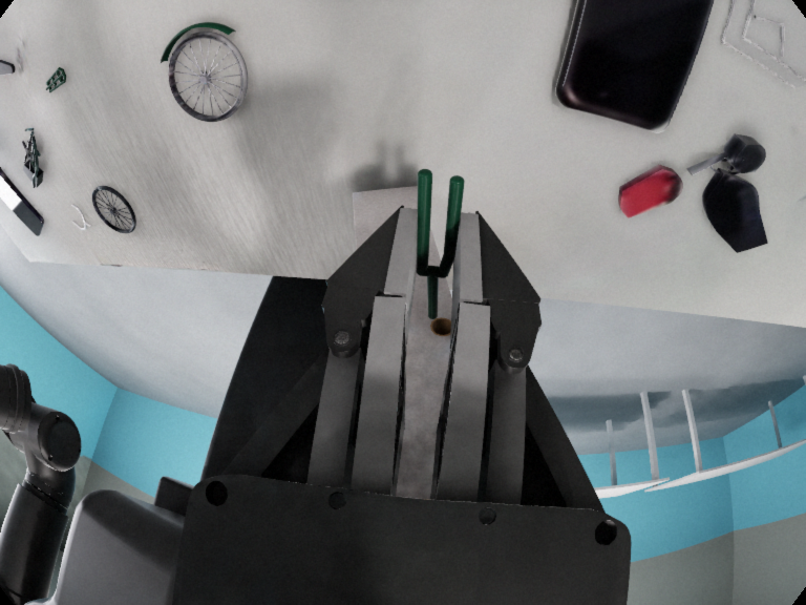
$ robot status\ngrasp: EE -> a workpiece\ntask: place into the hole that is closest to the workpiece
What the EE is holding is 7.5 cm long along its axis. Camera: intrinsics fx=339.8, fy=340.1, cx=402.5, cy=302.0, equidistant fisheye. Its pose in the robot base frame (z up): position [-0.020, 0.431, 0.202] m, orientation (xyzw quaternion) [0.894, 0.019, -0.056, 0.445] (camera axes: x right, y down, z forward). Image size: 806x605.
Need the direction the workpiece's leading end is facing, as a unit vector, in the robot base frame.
[0.01, -1.00, 0.00]
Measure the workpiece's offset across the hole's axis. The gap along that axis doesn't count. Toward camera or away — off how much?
2 mm away from the camera.
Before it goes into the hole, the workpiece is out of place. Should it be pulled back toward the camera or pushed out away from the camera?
Pulled back
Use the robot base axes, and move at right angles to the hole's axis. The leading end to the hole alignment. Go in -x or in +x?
+x
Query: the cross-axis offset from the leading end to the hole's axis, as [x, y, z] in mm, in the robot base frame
[5.0, 0.0, 2.6]
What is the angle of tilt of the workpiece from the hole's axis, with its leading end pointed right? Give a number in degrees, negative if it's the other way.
1
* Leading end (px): [432, 316]
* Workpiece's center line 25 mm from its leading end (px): [435, 280]
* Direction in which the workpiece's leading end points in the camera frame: [0.03, 0.61, 0.80]
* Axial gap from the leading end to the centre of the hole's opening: 4 mm
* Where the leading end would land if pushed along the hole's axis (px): [432, 321]
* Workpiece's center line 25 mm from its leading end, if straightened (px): [435, 280]
